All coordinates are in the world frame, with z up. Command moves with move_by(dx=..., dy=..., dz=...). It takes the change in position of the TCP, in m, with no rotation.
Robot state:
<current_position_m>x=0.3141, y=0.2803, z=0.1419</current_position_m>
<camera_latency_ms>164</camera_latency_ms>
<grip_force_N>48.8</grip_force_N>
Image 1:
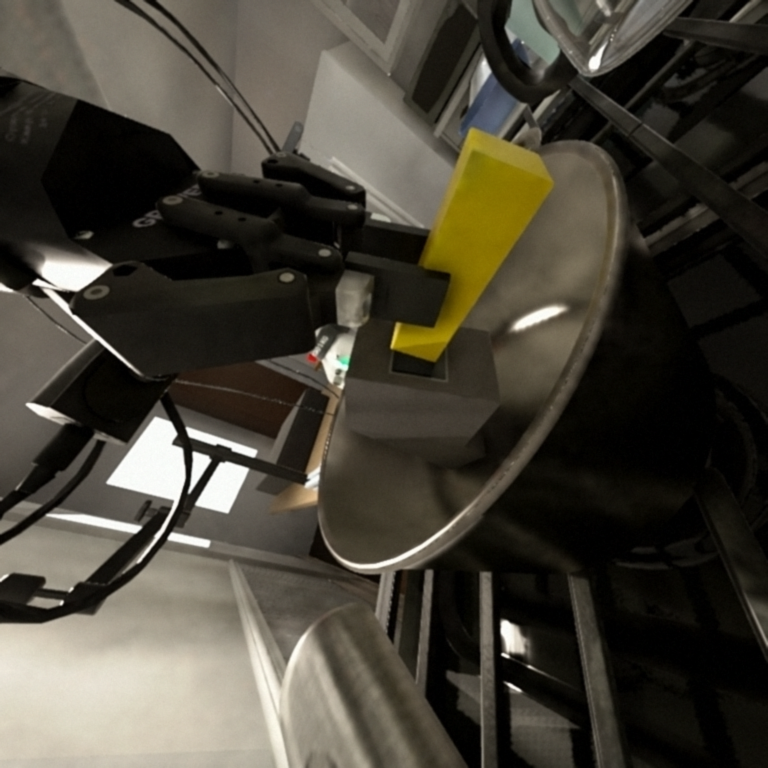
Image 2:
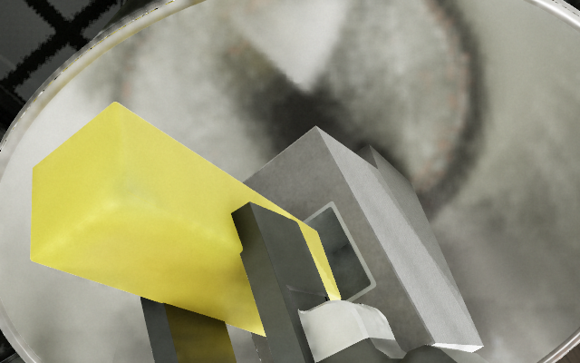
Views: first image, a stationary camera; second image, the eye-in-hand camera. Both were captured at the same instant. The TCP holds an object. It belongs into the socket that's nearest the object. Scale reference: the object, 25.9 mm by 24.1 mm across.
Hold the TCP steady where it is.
move_by(dx=0.0000, dy=0.0000, dz=0.0000)
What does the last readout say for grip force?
48.8 N
